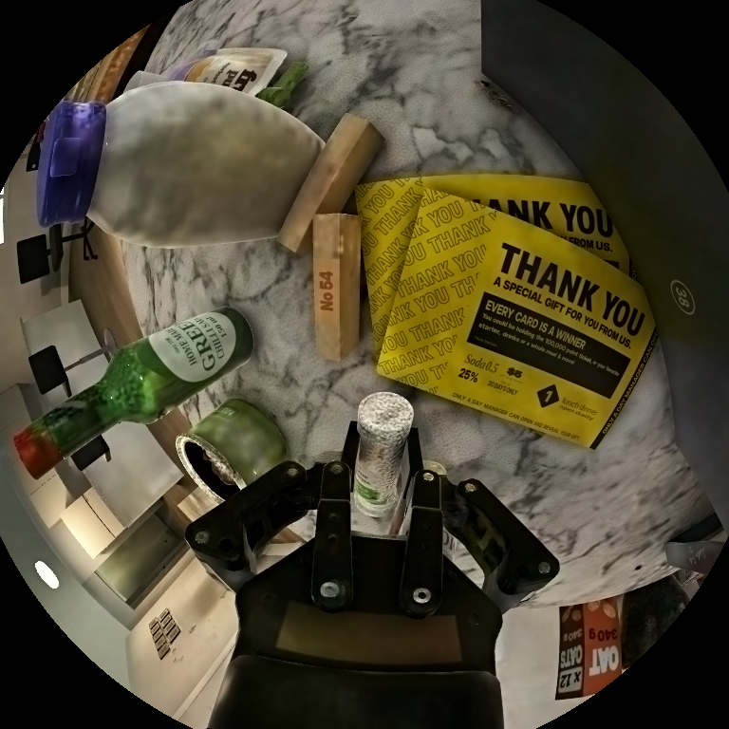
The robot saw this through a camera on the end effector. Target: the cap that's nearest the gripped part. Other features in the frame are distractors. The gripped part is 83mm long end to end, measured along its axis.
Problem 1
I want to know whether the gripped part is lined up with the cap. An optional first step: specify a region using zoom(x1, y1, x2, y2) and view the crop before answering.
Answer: zoom(300, 390, 450, 540)
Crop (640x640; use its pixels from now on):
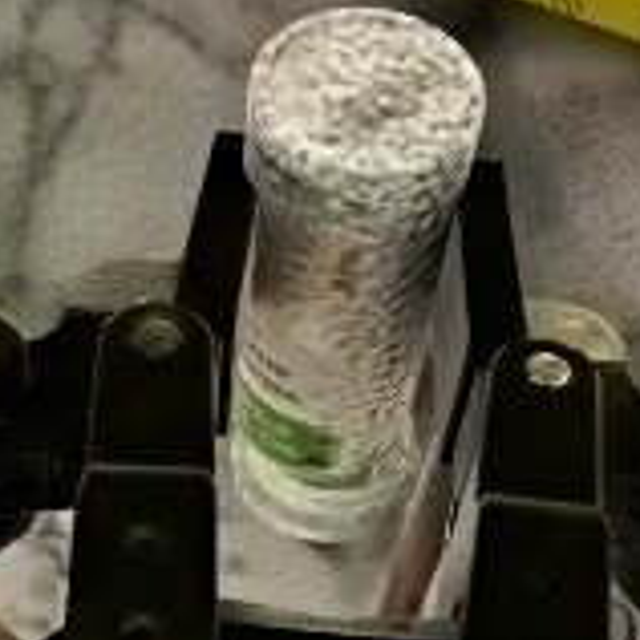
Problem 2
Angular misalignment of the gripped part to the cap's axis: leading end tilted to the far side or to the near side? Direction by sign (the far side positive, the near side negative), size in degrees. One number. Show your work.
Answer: If it were straight, the gripped part would be seen about 40° from end-on
It's seen about 29° from end-on
Its rear end leans 40 - 29 = 11° to the near side, so its leading end points to the far side
=> 11
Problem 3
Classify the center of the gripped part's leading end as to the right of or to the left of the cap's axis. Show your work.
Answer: Leading end at [316, 424], cap at [332, 425]
Gap along the axis ≈ 3.0 mm
Pushed straight in, it lands at [315, 435]
Its miss has a component of 15.7 px left
Scale that way ≈ 5.8 px/mm
Offset = 15.7 / 5.8 = 2.7 mm
=> Left
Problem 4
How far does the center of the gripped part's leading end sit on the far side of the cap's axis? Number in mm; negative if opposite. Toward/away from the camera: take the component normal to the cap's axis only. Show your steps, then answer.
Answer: Leading end at [316, 424], cap at [332, 425]
Gap along the axis ≈ 3.0 mm
Pushed straight in, it lands at [315, 435]
Its miss has a component of 12.0 px to the near side
Scale that way ≈ 4.34 px/mm
Offset = 12.0 / 4.34 = 2.8 mm
=> -2.8
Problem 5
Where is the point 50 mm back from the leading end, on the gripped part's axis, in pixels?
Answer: [344, 251]
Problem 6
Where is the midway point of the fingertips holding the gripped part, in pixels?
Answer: [350, 200]
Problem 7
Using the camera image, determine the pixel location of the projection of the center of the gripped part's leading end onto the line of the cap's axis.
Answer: [334, 415]
